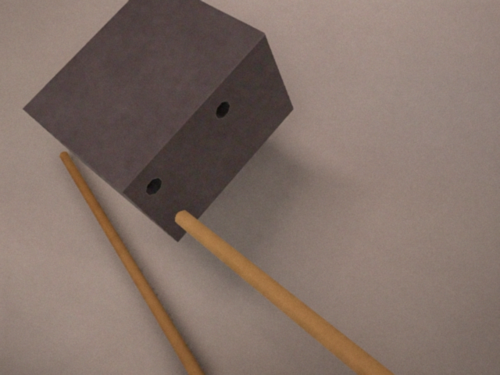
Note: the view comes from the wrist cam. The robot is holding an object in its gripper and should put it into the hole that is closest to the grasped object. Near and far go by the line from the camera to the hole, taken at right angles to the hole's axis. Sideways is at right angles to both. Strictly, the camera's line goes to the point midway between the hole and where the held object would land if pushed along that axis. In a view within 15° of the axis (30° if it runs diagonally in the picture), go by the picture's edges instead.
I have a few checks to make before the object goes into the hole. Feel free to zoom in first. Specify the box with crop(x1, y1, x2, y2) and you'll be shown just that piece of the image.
crop(130, 140, 260, 270)
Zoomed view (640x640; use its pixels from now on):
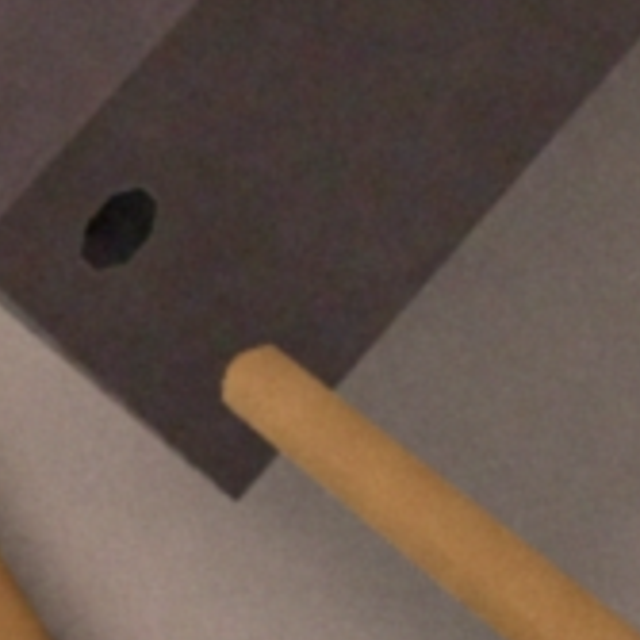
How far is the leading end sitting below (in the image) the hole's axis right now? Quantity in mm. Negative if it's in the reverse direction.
2.0
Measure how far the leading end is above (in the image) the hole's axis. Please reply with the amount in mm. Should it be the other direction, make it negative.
-2.0
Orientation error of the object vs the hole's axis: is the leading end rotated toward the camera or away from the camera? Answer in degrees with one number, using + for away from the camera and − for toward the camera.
-1
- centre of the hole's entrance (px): [119, 229]
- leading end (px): [241, 368]
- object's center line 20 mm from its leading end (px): [470, 554]
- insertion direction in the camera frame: [-0.71, -0.50, 0.49]
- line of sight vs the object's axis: 58 degrees
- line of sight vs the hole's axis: 53 degrees
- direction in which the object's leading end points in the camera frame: [-0.72, -0.51, 0.47]
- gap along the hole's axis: 13.4 mm
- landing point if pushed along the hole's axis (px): [103, 257]
